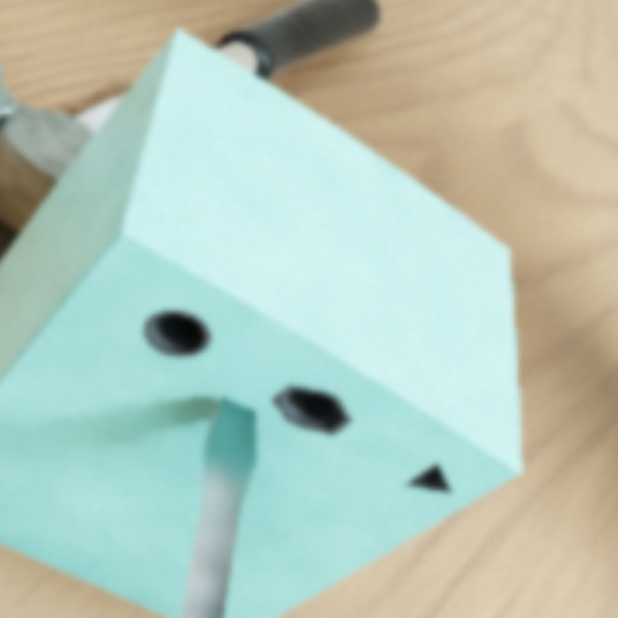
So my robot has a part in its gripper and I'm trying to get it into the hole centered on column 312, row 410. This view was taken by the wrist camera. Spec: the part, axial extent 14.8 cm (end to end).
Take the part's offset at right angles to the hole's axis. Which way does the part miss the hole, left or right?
left
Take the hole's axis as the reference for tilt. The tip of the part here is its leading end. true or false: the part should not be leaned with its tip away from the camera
false
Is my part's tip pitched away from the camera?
No.
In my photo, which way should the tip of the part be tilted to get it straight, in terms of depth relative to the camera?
Away from the camera
